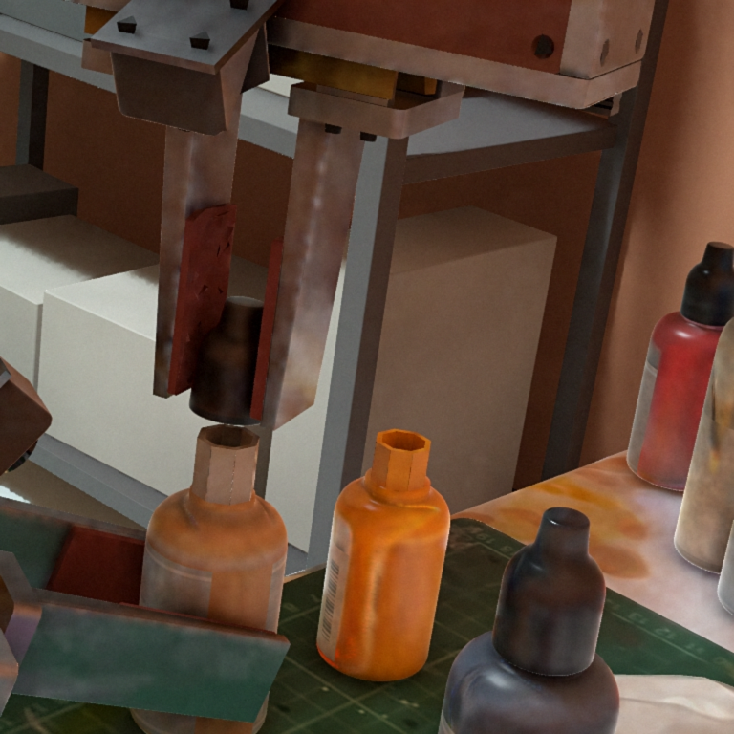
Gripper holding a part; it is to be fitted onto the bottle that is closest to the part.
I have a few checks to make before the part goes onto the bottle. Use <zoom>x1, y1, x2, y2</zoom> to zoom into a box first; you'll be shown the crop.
<zoom>70, 260, 330, 520</zoom>
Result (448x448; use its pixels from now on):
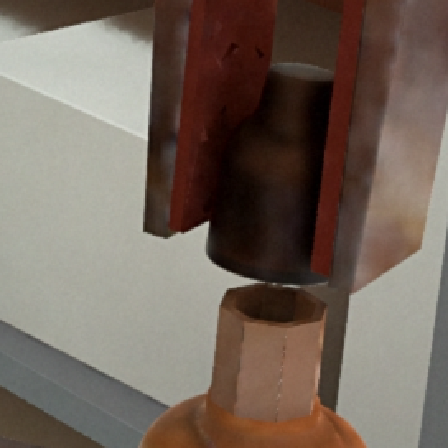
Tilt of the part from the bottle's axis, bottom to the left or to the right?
Left
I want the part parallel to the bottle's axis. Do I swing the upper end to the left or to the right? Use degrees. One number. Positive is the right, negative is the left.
-2.3
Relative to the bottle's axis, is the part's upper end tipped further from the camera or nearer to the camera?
Further
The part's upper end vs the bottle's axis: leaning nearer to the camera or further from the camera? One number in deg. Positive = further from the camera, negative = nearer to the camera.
5.0
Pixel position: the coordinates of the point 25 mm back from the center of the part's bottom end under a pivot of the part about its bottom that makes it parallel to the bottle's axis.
(293, 90)
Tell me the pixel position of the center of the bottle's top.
(273, 304)
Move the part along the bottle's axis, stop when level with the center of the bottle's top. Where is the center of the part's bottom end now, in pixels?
(271, 294)
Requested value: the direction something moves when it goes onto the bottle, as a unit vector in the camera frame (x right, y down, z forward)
[-0.13, 0.92, 0.36]
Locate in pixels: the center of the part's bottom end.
(275, 262)
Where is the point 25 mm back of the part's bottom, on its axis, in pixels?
(301, 87)
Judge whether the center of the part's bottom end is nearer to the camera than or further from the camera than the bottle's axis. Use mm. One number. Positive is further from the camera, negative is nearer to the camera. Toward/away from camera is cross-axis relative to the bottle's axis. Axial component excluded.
3
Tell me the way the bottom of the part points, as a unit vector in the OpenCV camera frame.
[-0.17, 0.95, 0.28]
